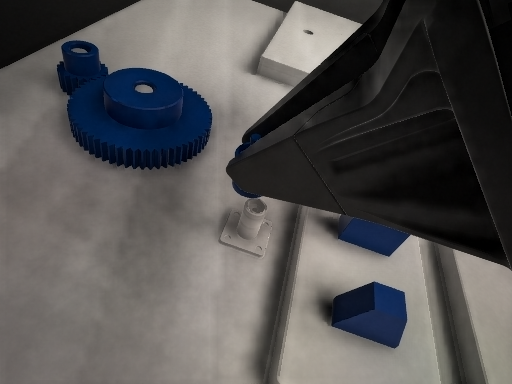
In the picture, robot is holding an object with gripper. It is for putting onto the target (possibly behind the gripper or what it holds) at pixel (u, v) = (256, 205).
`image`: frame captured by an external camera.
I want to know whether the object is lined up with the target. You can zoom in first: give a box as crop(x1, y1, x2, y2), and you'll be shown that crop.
crop(160, 120, 300, 260)
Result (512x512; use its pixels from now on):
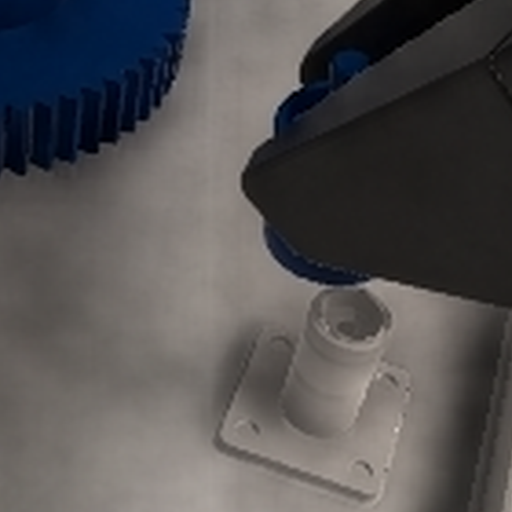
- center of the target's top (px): (352, 314)
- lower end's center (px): (335, 235)
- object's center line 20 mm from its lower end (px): (350, 75)
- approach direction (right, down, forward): [-0.24, 0.67, 0.70]
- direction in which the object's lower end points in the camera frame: [-0.08, 0.68, 0.73]
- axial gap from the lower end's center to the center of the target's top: 3.4 mm
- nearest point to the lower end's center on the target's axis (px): (361, 291)
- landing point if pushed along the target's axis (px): (327, 258)
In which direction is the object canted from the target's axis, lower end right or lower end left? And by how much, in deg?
right, 8.9°
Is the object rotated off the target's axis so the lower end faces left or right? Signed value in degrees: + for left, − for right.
-8.9
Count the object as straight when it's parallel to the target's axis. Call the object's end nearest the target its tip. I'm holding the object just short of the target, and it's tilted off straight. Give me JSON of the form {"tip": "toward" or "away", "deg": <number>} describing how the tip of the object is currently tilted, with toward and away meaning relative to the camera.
{"tip": "away", "deg": 3.3}
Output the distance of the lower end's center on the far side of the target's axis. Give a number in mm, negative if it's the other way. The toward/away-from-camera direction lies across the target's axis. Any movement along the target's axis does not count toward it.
6.1
